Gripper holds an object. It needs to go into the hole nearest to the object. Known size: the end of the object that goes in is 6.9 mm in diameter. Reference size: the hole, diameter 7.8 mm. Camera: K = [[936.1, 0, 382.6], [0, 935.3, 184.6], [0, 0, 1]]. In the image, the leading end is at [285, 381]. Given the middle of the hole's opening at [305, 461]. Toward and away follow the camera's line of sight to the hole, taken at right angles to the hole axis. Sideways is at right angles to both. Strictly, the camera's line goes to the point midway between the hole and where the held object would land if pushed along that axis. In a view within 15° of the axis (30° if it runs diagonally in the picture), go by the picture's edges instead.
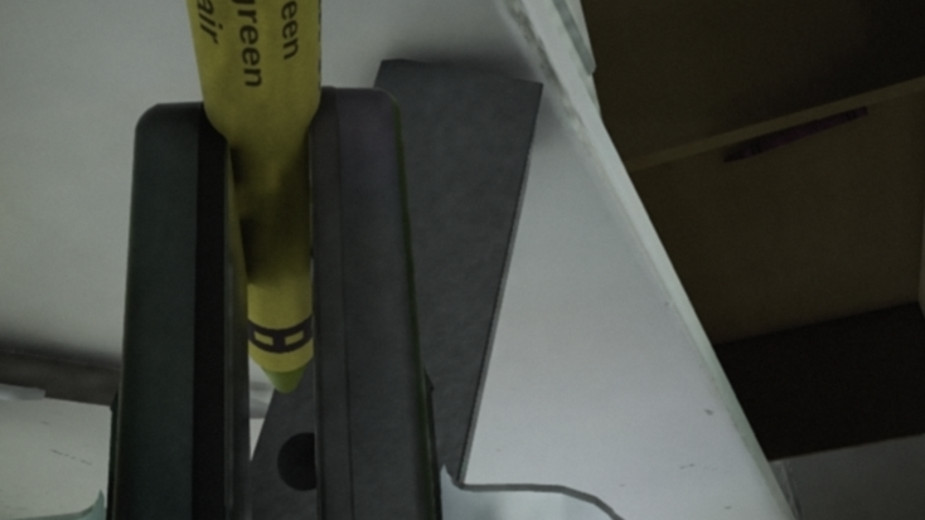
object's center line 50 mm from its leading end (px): [266, 141]
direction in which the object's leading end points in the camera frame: [-0.06, 0.53, 0.85]
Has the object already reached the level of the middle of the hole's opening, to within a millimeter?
no
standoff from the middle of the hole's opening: 22.1 mm
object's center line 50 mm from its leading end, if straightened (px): [191, 148]
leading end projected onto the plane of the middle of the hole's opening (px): [307, 435]
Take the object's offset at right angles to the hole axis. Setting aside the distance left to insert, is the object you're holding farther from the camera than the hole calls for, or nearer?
Farther
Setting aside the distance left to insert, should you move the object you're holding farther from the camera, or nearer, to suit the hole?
Nearer
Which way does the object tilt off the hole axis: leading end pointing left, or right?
left
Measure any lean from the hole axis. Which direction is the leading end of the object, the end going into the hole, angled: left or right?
left
